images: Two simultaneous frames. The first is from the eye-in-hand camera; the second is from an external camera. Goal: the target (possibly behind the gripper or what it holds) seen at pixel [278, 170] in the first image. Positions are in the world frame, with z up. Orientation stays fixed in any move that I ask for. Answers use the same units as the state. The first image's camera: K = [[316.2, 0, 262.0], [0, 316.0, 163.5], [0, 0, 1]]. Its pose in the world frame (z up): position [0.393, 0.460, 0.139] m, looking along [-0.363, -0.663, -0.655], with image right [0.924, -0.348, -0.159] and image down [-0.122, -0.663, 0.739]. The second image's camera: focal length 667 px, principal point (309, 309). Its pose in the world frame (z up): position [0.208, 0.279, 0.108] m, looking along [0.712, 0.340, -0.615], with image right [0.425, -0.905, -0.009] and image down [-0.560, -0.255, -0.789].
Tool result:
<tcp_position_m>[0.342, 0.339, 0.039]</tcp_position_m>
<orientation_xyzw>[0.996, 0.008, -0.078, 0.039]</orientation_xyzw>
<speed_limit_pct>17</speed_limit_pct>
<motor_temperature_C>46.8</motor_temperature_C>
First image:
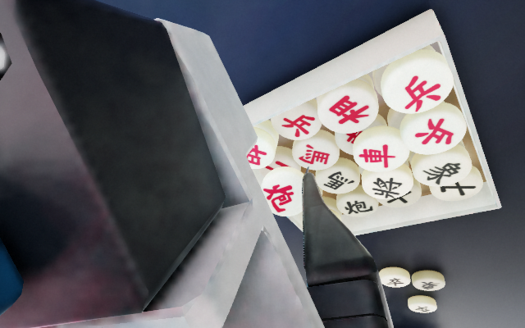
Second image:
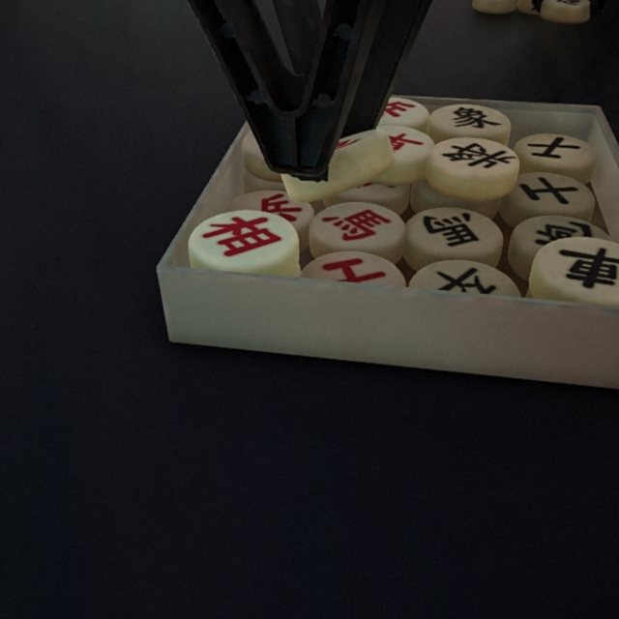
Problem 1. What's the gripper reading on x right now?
0.342
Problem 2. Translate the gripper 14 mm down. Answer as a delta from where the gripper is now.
[0.000, 0.000, -0.014]
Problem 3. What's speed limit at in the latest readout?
17%
